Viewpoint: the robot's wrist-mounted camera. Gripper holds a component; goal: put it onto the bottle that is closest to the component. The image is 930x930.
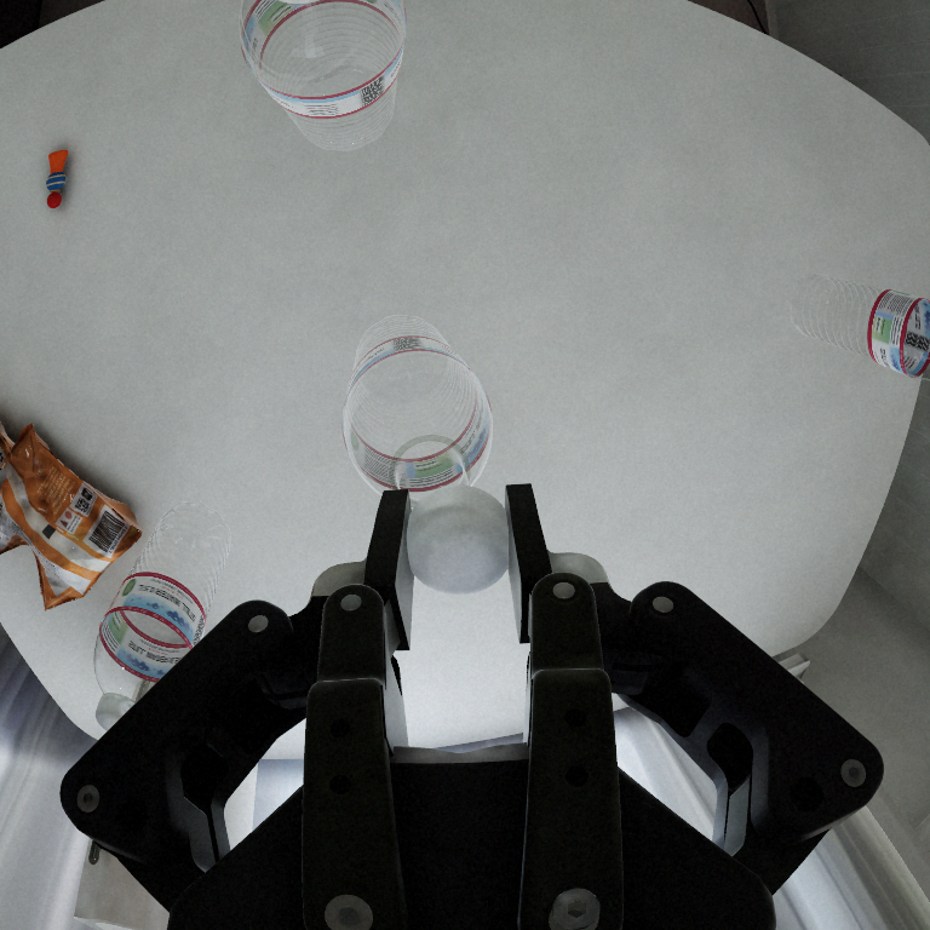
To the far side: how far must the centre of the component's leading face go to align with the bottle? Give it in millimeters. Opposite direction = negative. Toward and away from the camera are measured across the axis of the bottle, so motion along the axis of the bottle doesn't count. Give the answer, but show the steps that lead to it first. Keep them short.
Leading end at (458,532), bottle at (433,488)
Gap along the axis ≈ 25.5 mm
Pushed straight on, it lands at (444,487)
Its miss has a component of 2.3 px to the far side
Scale that way ≈ 2.75 px/mm
Offset = 2.3 / 2.75 = 0.8 mm
So: -0.8
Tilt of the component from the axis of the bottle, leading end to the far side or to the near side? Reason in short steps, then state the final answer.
Leading end at (458,532)
10 mm back along its center line: (458,551)
If it were straight, that would be at (465,553)
The difference has a component of 3.9 px to the near side
At about 3.1 px/mm, that's 3.9 / 3.1 = 1.3 mm
Its back end leans asin(1.3 / 10) = 7° that way, so its leading end points to the far side
So: Far side
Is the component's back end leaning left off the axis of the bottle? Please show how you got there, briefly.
Leading end at (458,532)
10 mm back along its center line: (458,551)
If it were straight, that would be at (465,553)
The difference has a component of 6.1 px left
At about 3.94 px/mm, that's 6.1 / 3.94 = 1.5 mm
Its back end leans asin(1.5 / 10) = 9° that way, so its leading end points right
So: Yes
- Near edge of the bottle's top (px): (424,457)
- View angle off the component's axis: 29°
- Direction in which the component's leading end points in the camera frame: [-0.01, -0.36, 0.93]
